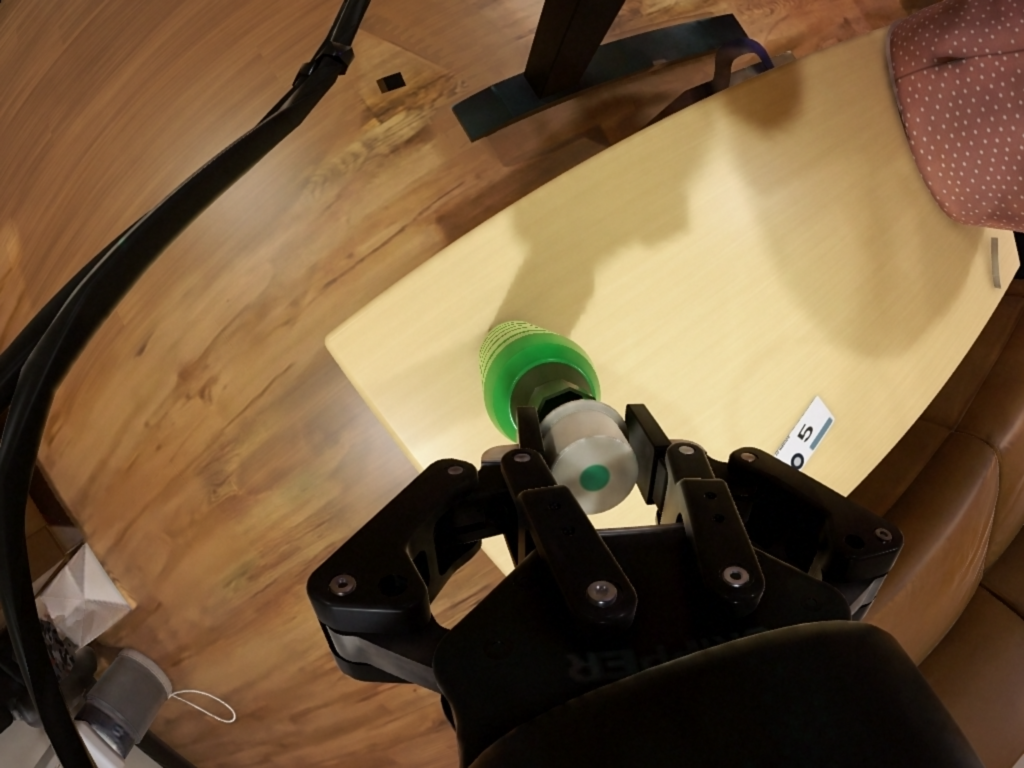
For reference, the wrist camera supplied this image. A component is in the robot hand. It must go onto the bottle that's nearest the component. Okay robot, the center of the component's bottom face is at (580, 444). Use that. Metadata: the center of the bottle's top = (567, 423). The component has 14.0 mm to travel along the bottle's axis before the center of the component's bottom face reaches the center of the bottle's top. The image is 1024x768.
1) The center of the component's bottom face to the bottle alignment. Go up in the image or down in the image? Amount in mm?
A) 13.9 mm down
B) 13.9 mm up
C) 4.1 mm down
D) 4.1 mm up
D

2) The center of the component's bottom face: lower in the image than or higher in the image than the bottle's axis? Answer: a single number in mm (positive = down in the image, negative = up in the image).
+4.1

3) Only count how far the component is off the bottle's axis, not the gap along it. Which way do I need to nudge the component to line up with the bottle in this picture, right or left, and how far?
Left, 1.9 mm

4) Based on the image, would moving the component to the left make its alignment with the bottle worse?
No

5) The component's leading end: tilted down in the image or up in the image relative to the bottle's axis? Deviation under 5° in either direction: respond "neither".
Up

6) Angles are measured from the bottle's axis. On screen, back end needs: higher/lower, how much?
Higher, 9°
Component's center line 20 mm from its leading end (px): (593, 472)
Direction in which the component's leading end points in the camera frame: [-0.06, -0.34, 0.94]
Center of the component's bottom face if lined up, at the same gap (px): (576, 434)
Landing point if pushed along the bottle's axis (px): (572, 433)
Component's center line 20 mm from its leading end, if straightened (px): (595, 463)
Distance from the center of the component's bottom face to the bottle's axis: 4.5 mm
